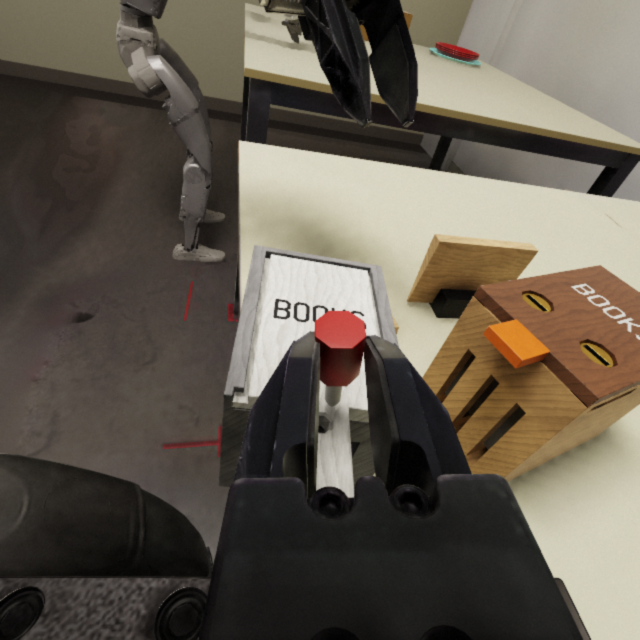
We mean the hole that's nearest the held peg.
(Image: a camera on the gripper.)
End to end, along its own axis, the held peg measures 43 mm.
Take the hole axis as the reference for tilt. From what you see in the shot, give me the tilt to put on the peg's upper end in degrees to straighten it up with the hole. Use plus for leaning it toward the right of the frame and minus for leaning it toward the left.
8°
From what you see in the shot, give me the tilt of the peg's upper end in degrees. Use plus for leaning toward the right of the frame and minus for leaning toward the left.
-8°
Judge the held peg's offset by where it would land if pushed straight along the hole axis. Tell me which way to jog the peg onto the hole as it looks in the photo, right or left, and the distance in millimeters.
Left, 1.1 millimeters
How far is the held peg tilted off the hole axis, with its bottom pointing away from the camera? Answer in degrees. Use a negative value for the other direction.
7
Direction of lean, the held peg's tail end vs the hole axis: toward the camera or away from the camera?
toward
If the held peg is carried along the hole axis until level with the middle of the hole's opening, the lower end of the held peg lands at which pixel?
(330, 408)
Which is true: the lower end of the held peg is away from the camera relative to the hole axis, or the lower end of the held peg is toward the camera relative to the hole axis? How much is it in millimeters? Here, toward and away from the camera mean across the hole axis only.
away, 7.5 mm
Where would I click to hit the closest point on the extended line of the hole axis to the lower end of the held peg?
(323, 417)
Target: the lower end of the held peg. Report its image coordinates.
(331, 403)
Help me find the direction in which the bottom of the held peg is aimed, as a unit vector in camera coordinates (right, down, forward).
[-0.03, 0.68, 0.73]
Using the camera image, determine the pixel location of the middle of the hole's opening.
(321, 422)
